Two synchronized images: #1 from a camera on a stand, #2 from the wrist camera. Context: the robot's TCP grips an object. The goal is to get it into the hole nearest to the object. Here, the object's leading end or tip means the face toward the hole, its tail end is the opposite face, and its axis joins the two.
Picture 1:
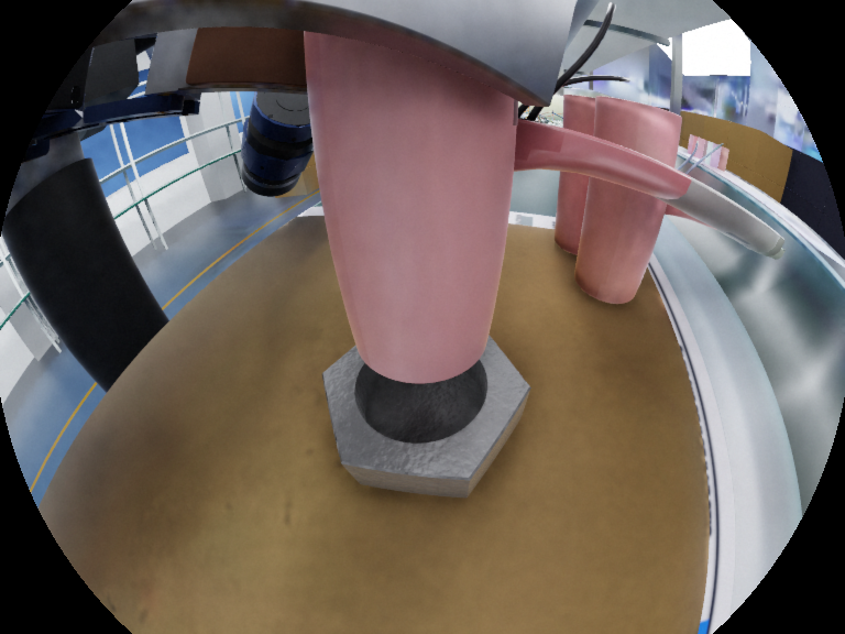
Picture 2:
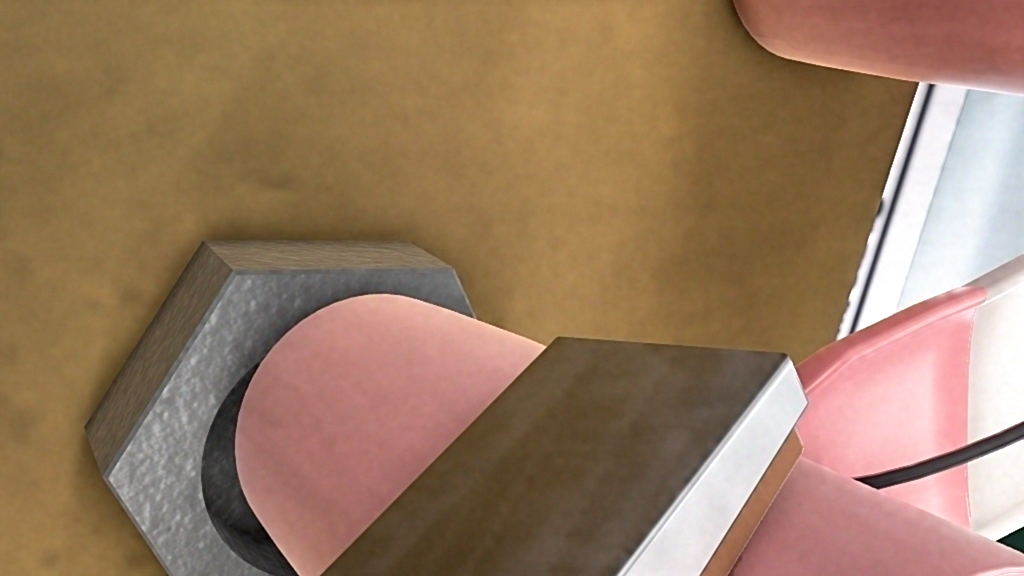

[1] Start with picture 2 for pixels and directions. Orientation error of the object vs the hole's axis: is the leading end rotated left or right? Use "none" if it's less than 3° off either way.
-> left
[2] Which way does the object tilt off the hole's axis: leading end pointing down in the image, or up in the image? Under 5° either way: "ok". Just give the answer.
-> ok
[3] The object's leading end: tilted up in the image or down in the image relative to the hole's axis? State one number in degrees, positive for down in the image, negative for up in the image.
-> 3
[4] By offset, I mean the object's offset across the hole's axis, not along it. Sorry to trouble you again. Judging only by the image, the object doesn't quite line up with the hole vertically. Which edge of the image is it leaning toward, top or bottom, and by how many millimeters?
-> Top, 8.4 mm
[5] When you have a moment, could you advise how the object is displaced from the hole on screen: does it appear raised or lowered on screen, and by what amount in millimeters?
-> Raised, 8.4 mm
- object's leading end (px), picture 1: [421, 334]
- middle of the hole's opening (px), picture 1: [420, 381]
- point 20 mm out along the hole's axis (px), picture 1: [411, 331]
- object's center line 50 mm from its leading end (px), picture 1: [414, 139]
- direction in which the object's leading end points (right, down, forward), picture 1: [0.02, 0.78, 0.62]
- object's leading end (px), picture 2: [367, 426]
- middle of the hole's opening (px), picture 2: [337, 457]
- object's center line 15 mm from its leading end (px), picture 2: [417, 463]
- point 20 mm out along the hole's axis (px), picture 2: [388, 517]
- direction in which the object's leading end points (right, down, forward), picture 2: [-0.51, -0.19, 0.84]
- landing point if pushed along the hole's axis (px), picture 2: [341, 400]
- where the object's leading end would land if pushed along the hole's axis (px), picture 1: [424, 359]
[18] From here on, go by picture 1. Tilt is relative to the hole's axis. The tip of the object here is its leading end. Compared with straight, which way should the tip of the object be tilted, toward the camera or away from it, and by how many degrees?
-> Away from the camera, 2°
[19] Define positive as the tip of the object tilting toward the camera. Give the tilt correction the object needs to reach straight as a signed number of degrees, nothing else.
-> -2
